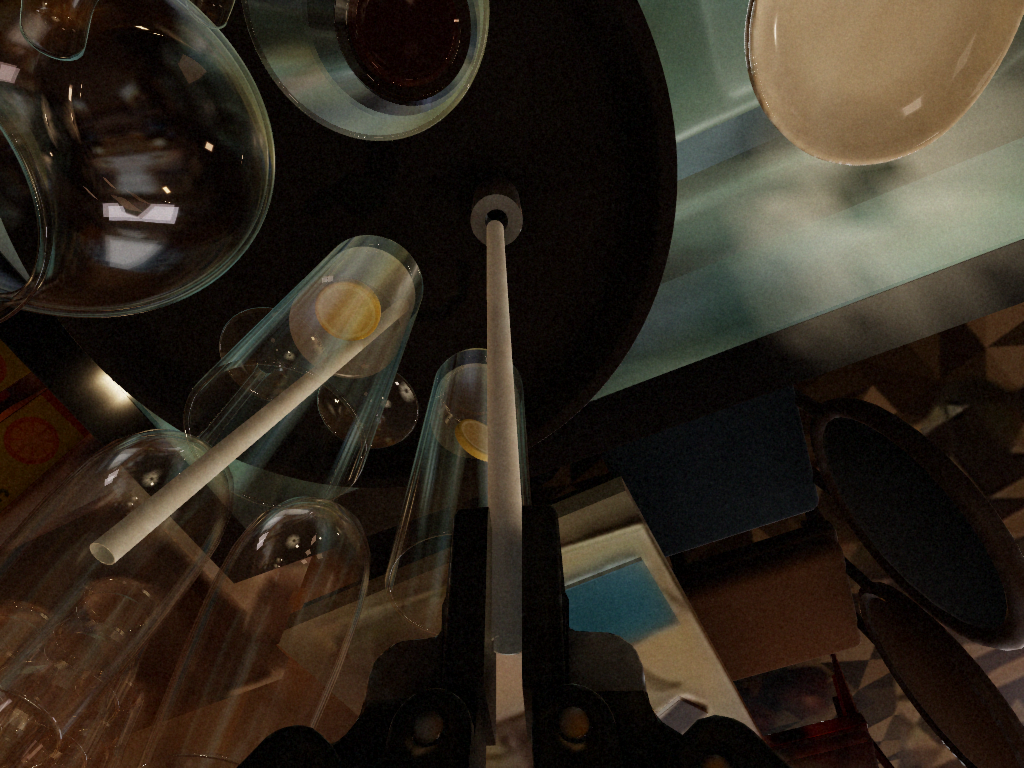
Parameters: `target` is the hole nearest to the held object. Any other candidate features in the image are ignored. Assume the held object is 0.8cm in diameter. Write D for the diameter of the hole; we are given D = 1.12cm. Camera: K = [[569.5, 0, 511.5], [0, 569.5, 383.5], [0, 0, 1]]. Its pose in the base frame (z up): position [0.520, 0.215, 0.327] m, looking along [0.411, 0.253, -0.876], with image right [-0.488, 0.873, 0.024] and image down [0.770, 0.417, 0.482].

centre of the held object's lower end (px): (494, 228)
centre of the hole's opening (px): (496, 221)
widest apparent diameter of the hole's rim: 24 px
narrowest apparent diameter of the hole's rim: 23 px
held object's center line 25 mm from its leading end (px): (495, 250)
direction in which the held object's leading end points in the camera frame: [-0.04, -0.60, 0.80]
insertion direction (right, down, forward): [-0.02, -0.48, 0.88]
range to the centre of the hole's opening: 28.3 cm
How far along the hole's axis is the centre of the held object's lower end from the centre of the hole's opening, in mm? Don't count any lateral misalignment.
Hard to tell from nearly end-on: roughly 0 to 19 mm. A look from the side would settle it.
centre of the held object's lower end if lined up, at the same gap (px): (496, 225)
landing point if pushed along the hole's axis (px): (495, 224)
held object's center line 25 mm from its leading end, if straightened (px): (494, 242)
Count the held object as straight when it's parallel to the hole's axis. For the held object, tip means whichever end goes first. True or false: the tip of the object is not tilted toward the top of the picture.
False
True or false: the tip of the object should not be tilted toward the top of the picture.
True
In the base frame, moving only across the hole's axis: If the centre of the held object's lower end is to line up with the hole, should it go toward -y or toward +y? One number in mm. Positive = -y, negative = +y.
0.1
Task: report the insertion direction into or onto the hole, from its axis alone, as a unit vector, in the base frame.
[0.00, 0.00, -1.00]
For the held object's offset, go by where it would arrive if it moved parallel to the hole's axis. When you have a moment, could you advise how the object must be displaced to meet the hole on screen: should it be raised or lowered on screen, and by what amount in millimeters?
Raised, 1.4 mm
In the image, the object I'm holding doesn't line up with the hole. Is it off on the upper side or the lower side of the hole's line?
lower
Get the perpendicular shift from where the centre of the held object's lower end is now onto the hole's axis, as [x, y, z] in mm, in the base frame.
[-1.6, -0.1, 0.0]
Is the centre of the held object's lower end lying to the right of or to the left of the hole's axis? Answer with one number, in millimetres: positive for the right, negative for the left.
-0.7
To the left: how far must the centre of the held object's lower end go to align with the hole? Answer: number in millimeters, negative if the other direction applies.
-0.7
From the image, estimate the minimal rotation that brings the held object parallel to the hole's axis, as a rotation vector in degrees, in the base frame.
[5, -7, 0]
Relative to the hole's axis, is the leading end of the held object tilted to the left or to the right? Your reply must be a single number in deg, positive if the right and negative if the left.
-1
